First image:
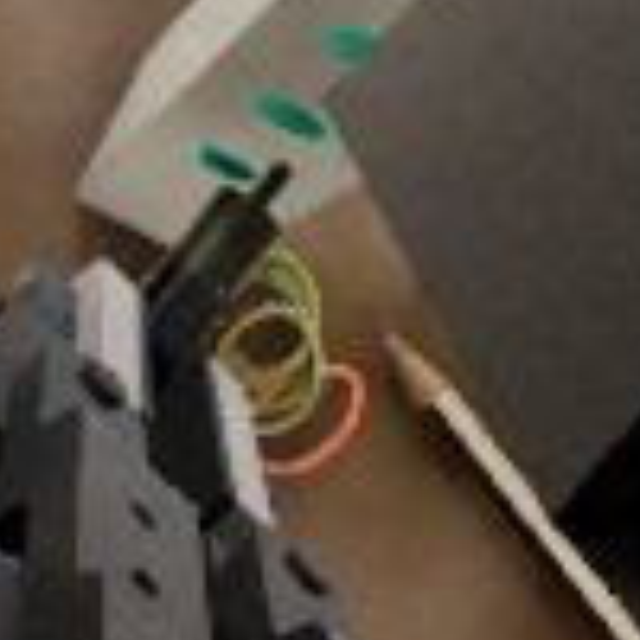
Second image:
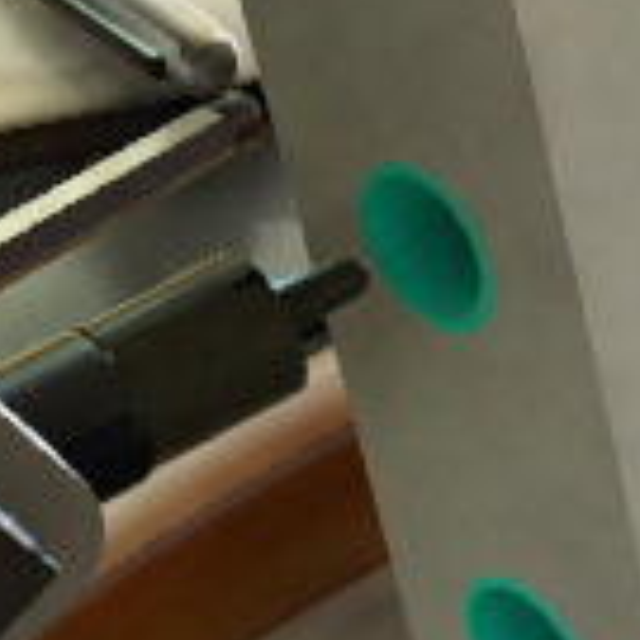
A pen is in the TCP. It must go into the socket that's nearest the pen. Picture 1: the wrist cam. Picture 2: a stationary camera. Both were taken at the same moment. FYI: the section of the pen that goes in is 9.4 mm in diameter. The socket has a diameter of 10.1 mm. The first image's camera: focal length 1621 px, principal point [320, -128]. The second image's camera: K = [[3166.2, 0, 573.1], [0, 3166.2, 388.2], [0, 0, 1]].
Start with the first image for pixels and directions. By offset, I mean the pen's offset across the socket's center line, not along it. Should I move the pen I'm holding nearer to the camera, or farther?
I should move it farther.

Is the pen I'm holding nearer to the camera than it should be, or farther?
It's nearer than it should be.

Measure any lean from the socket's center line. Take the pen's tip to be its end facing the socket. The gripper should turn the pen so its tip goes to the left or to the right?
So the tip goes to the left.

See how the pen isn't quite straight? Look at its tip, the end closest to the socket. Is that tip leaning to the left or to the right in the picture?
Right

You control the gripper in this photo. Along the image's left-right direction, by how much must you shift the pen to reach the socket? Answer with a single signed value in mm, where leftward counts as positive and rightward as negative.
+2.3 mm

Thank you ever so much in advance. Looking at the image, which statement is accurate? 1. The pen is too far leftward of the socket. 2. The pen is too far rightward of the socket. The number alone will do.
2
